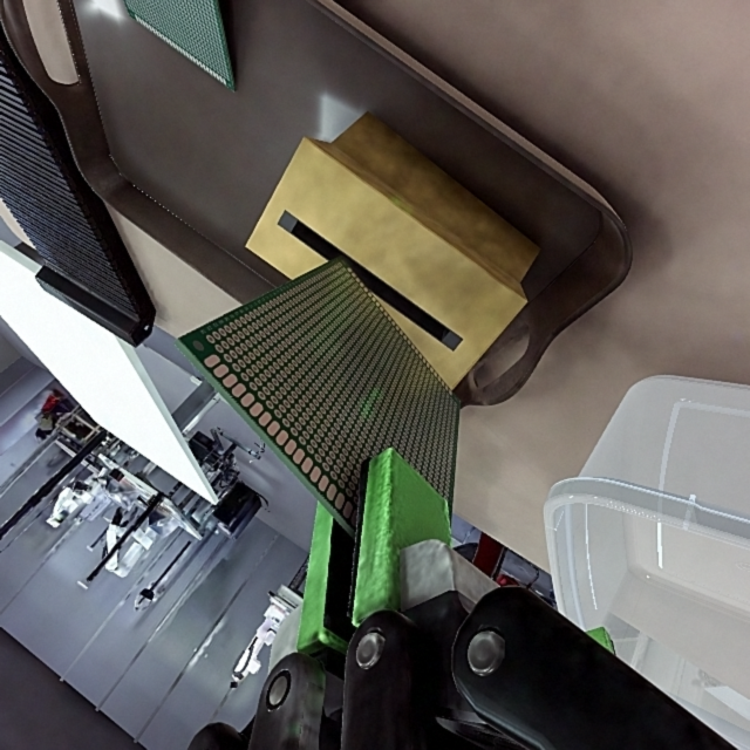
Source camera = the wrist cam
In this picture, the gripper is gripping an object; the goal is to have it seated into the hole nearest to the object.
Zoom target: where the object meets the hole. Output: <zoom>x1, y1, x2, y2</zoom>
<zoom>200, 110, 660, 570</zoom>
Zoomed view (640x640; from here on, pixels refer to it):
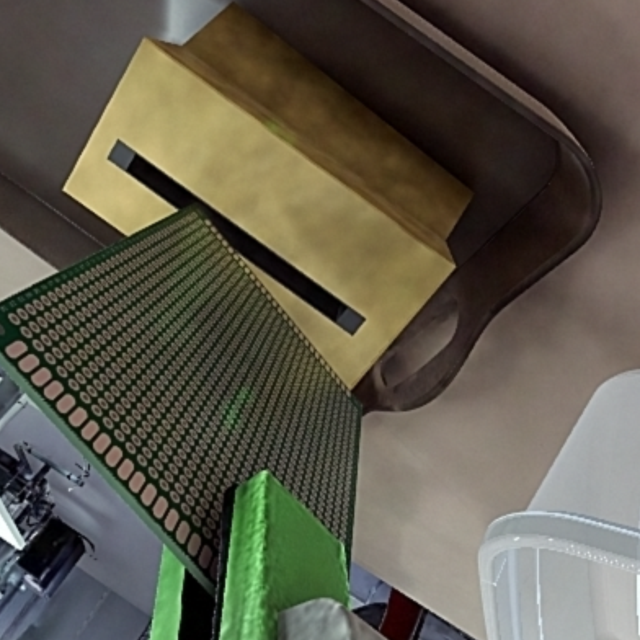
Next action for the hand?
Turn the object 15.2 degrees counterclockwise, as seen from its back end. Shift the object 17.4 mm left and 16.0 mm up in the image. Then guide it straight in.
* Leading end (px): (279, 308)
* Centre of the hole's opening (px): (237, 239)
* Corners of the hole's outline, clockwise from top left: (135, 153), (347, 307), (336, 322), (125, 170)
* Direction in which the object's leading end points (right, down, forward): [0.19, -0.35, 0.92]
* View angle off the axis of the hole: 15.7 degrees
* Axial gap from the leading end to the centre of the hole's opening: 22.8 mm
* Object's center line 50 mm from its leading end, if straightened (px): (250, 368)
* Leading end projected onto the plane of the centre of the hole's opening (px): (289, 289)
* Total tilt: 0.8 degrees
